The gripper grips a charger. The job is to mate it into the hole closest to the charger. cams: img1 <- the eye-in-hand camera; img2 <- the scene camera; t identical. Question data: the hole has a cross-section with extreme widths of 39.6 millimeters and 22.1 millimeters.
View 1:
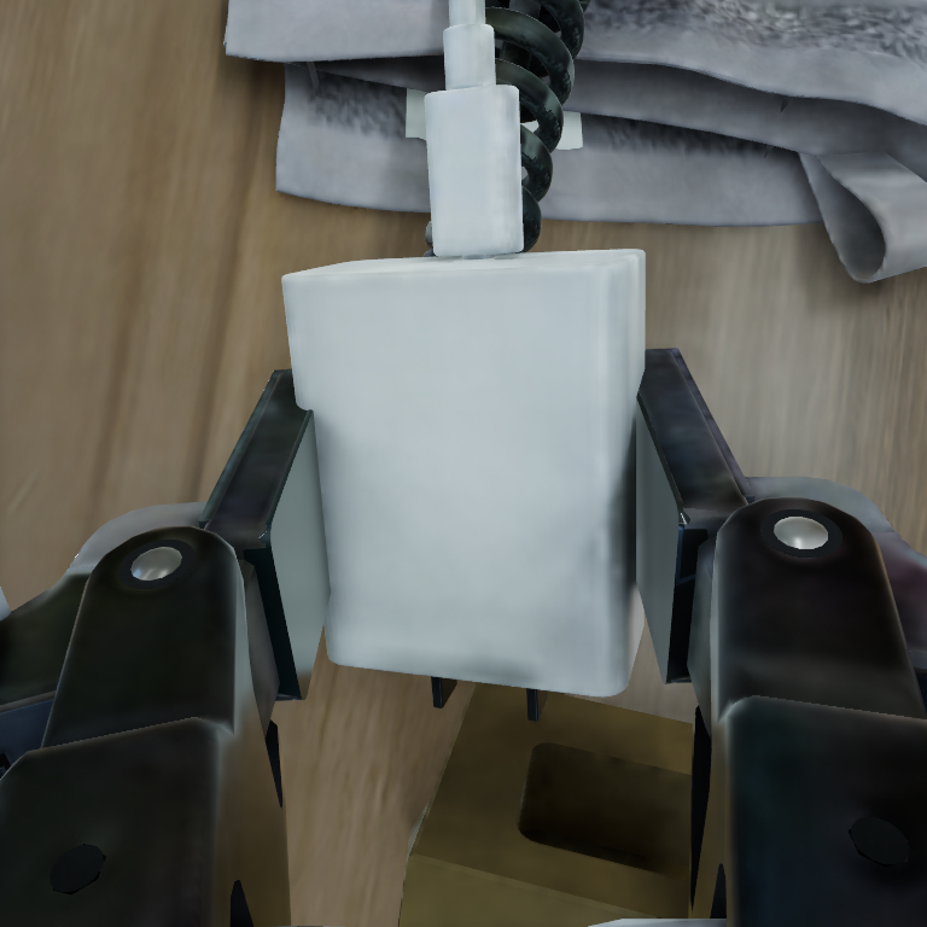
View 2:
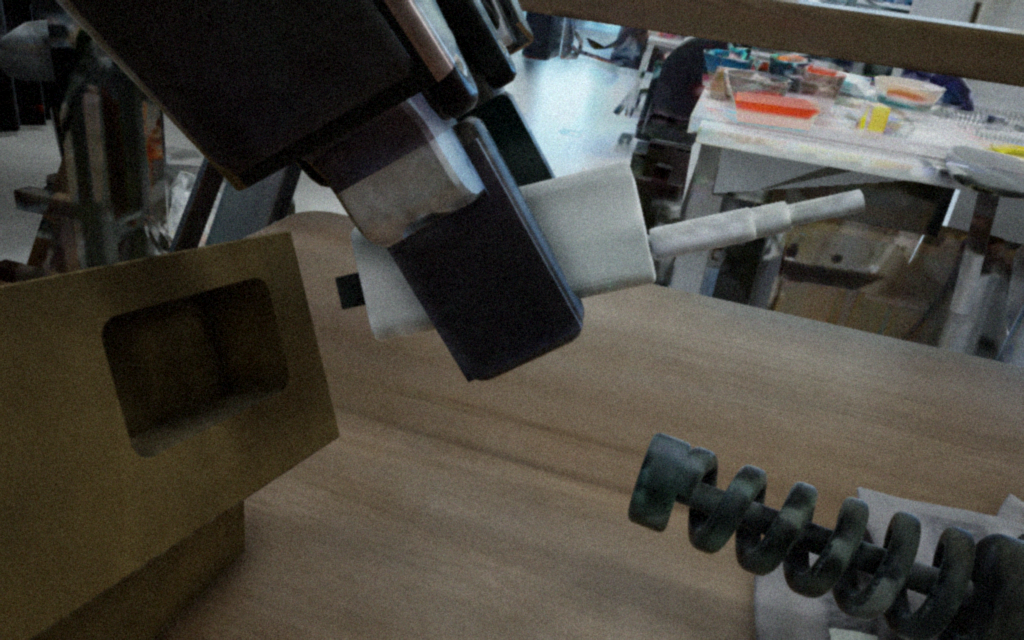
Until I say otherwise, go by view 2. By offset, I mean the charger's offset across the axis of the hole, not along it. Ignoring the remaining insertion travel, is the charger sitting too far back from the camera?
Yes.

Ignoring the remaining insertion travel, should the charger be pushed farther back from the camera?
No.

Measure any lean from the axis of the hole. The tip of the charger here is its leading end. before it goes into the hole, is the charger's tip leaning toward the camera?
yes

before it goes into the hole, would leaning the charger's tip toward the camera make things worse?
yes

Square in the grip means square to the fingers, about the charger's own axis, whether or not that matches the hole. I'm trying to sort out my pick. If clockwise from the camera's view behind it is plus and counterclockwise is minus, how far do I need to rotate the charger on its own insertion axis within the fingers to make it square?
-17°

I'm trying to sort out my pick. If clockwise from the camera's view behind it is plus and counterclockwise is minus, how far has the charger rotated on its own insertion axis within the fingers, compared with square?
17°

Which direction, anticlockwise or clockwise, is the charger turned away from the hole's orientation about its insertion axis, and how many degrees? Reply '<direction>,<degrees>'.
clockwise,7

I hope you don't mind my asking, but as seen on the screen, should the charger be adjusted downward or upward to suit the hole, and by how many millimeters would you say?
Downward, 8 mm

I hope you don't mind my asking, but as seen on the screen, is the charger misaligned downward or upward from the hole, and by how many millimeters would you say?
Upward, 8 mm

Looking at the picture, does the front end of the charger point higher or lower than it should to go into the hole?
lower

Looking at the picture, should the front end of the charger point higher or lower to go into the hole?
higher

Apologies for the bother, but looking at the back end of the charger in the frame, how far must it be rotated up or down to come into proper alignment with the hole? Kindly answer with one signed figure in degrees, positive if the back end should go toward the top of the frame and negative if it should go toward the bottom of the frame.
-4°
